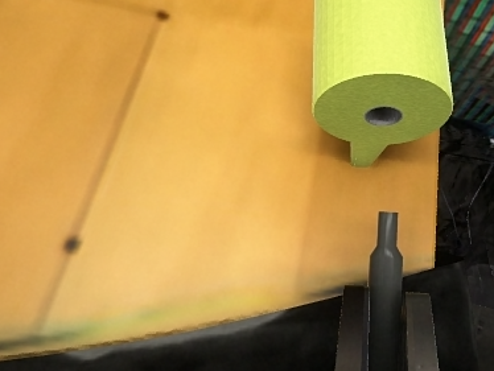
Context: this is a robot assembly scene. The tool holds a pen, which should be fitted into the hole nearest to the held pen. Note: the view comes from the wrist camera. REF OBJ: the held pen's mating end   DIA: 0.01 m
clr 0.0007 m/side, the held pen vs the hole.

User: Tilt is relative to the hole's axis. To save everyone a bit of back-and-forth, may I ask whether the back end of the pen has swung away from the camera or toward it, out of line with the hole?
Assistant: Away
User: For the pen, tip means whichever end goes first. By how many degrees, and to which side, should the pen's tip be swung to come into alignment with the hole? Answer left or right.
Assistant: 5.7 degrees, left
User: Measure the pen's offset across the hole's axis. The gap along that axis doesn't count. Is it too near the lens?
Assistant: No
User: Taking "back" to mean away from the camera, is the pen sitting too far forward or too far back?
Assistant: too far back
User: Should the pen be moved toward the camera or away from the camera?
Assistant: toward the camera
